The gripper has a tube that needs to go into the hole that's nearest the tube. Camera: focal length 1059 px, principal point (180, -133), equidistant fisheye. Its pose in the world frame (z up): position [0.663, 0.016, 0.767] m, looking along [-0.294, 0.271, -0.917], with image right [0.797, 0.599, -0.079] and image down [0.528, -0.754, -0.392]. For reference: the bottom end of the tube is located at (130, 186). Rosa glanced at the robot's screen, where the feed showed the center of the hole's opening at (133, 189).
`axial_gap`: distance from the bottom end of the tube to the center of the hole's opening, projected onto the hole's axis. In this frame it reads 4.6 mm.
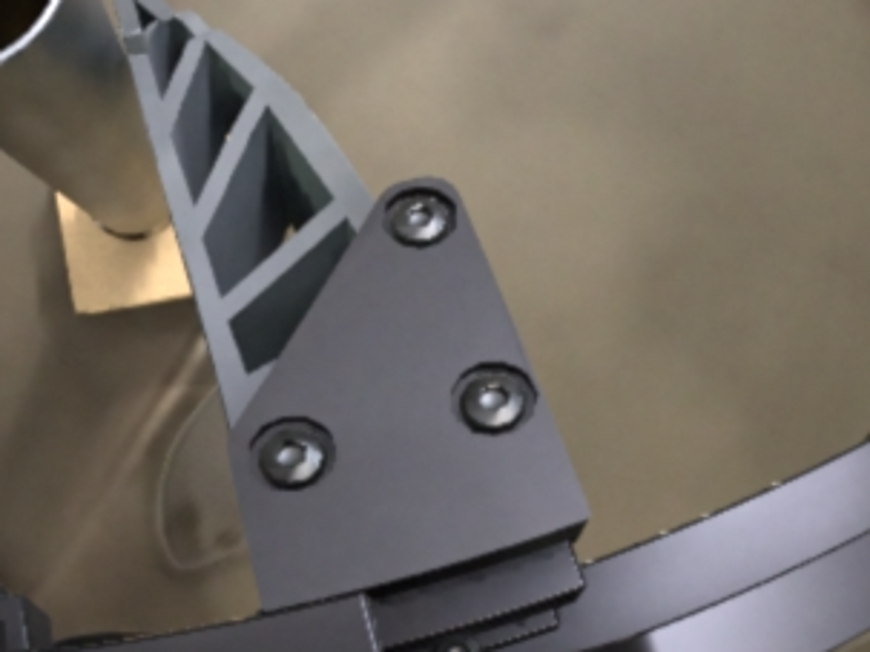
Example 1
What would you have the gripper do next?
It's lined up and straight, so push it straight in.
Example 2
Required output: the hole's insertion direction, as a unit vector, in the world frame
[0.00, 0.00, -1.00]
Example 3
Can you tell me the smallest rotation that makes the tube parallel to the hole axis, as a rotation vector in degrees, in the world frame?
[2, 0, 0]
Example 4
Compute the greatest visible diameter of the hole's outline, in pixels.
105
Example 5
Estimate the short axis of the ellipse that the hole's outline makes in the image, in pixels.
103
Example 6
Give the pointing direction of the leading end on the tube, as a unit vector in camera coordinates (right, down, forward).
[0.06, 0.42, 0.91]
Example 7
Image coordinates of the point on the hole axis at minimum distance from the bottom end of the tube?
(131, 187)
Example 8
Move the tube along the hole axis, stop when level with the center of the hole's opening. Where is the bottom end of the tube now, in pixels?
(132, 188)
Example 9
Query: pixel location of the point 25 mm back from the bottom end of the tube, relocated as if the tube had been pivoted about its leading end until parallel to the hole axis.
(115, 174)
